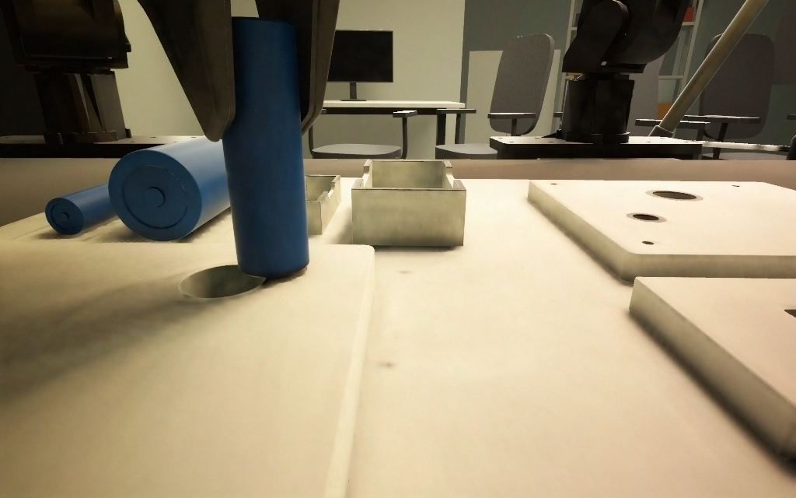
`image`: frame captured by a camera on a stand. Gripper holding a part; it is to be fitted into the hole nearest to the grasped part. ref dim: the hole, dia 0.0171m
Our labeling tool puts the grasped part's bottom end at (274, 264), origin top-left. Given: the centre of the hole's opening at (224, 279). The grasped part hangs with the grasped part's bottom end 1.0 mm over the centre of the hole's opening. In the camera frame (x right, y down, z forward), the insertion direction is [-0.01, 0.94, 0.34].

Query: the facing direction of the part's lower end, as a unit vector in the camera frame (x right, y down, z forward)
[-0.01, 0.93, 0.36]
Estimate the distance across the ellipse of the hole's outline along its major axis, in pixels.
87 px
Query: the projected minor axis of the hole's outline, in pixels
31 px
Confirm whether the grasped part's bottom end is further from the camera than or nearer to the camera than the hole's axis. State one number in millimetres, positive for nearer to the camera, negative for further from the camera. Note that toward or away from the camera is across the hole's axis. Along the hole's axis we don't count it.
-3
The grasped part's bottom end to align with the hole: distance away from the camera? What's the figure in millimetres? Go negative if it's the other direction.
-3
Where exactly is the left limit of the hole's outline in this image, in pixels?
(179, 285)
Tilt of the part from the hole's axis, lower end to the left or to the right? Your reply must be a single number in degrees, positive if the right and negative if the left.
0
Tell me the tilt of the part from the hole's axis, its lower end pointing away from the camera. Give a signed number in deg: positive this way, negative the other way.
+1
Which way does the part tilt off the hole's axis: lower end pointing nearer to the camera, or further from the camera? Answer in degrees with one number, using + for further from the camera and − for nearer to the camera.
+1
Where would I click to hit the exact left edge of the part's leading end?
(238, 268)
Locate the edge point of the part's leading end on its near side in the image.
(278, 278)
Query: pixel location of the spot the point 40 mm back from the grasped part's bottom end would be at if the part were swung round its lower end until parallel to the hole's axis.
(256, 74)
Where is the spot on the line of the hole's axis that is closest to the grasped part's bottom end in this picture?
(223, 275)
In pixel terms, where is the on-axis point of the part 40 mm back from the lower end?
(256, 74)
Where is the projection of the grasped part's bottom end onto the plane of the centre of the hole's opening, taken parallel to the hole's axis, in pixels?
(275, 268)
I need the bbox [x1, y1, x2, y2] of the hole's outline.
[179, 264, 266, 297]
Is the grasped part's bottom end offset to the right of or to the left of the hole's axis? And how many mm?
Right, 11 mm
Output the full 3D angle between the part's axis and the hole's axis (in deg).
1 deg
